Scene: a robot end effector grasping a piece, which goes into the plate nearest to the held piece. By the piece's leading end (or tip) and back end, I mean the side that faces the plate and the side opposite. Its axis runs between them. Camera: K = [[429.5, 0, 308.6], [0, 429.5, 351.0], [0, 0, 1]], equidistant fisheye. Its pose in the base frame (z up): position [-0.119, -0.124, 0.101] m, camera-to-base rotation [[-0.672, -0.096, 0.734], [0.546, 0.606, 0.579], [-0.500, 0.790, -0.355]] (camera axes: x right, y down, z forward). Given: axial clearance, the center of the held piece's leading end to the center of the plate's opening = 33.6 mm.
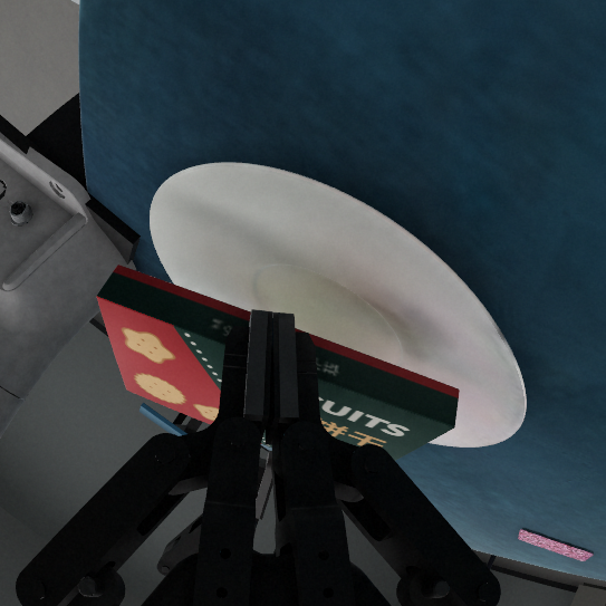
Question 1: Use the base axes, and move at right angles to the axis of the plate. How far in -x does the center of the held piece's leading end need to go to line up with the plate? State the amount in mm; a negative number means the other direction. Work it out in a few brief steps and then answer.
Move right ≈ 11.9 mm, along [-0.60, 0.80, 0.00]
Move away from the camera ≈ 14.6 mm, along [0.80, 0.60, 0.00]
x: 11.9 × -0.6 + 14.6 × 0.8 = 4.5 mm
So: -4.5
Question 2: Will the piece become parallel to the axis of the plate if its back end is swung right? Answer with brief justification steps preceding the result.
Leading end at [267, 375]
10 mm back along its center line: [260, 394]
If it were straight, that would be at [255, 393]
The difference has a component of 4.4 px right
At about 2.23 px/mm, that's 4.4 / 2.23 = 2.0 mm
Its back end leans asin(2.0 / 10) = 12° that way, so its leading end points left
So: no
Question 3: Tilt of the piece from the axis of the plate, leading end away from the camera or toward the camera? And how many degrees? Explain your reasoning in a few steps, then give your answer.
If it were straight, the piece would be seen about 75° from end-on
It's seen about 64° from end-on
Its back end leans 75 - 64 = 11° toward the camera, so its leading end points away from the camera
So: 11° away
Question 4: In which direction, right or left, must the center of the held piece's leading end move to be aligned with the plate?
right
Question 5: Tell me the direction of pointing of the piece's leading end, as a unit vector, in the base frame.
[0.27, -0.04, -0.96]
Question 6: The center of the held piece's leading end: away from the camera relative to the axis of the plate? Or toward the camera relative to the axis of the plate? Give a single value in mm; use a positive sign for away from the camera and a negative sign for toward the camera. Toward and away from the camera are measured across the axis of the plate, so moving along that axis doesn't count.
-14.6
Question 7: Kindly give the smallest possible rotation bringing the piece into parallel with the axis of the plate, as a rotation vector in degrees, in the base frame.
[2, 16, 0]
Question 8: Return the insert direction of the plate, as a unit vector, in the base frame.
[0.00, 0.00, -1.00]
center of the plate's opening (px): [318, 342]
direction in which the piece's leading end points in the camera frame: [0.28, -0.81, 0.52]
